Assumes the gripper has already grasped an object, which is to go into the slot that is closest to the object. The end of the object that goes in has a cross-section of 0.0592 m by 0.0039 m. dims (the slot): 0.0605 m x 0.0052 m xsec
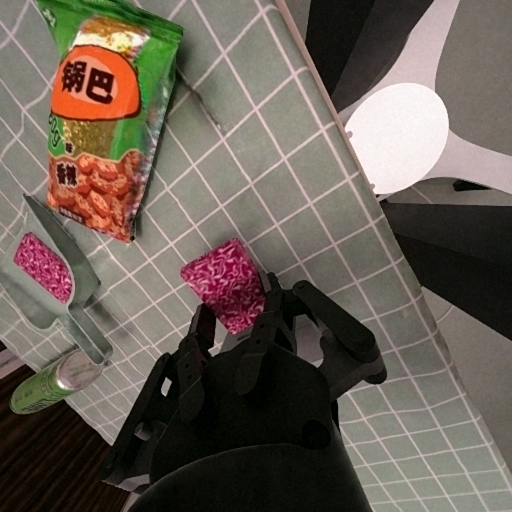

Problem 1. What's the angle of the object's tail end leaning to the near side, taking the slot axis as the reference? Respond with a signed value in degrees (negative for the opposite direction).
12

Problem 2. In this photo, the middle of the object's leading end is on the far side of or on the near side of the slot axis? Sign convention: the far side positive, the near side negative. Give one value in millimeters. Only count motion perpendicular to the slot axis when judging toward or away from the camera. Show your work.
Leading end at (255, 321), slot at (261, 329)
Gap along the axis ≈ 7.3 mm
Pushed straight in, it lands at (259, 327)
Its miss has a component of 2.8 px to the far side
Scale that way ≈ 0.49 px/mm
Offset = 2.8 / 0.49 = 5.7 mm
Answer: 5.7

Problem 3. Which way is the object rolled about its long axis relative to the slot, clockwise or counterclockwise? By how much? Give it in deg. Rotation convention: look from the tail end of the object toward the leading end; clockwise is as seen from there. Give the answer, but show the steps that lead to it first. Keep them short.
Across its leading end, its midline runs from (233, 333) to (279, 309)
Matched to the slot, that would run from (233, 329) to (279, 313)
So it's rolled about 12° counterclockwise
Answer: counterclockwise, 12°
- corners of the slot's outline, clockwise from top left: (237, 337), (287, 316), (287, 320), (236, 341)
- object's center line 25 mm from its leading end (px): (243, 305)
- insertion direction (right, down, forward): [0.53, 0.83, 0.18]
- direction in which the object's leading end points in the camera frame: [0.48, 0.79, 0.38]
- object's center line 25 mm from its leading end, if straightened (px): (242, 302)
